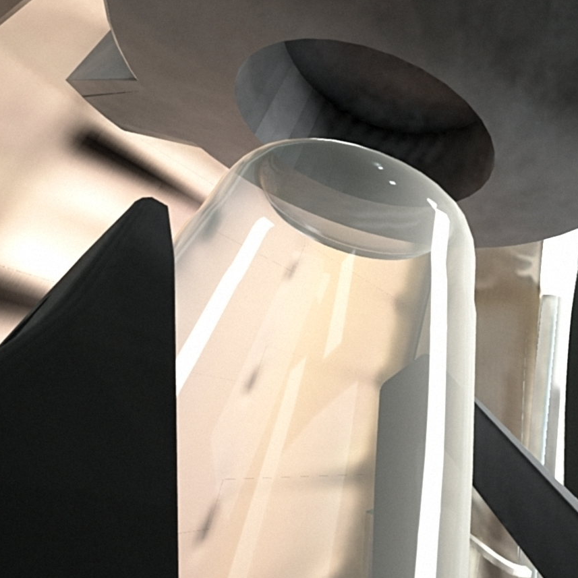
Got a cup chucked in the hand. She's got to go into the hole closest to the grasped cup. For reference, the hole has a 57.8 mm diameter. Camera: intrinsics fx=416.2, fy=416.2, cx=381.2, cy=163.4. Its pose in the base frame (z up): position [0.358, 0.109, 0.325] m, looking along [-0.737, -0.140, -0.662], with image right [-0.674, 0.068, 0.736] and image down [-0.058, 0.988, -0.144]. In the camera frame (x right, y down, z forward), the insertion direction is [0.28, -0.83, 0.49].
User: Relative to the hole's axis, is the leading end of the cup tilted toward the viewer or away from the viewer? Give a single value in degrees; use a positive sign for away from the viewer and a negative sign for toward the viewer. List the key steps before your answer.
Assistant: If it were straight, the cup would be seen about 68° from end-on
It's seen about 63° from end-on
Its back end leans 68 - 63 = 5° toward the viewer, so its leading end points away from the viewer
So: 5
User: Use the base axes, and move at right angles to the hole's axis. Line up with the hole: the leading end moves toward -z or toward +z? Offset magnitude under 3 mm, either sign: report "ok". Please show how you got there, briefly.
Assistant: Move to the right ≈ -3.5 mm, along [-0.69, 0.40, 0.61]
Move away from the viewer ≈ -0.1 mm, along [-0.53, 0.31, -0.79]
z: -3.5 × 0.61 + -0.1 × -0.79 = -2.1 mm
So: ok
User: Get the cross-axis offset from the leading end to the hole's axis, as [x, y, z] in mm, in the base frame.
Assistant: [2.5, -1.4, -2.1]
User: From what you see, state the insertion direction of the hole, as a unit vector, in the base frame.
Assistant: [-0.50, -0.87, 0.00]
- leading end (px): (354, 207)
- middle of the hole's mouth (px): (360, 142)
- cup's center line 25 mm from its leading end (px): (311, 332)
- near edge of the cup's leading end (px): (379, 145)
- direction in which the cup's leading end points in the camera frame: [0.25, -0.79, 0.56]
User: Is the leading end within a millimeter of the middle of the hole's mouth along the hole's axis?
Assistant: no
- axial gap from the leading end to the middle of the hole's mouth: 14.9 mm
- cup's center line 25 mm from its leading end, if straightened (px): (309, 333)
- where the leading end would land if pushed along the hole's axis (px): (375, 148)
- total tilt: 5 degrees
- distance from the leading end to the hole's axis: 3.5 mm
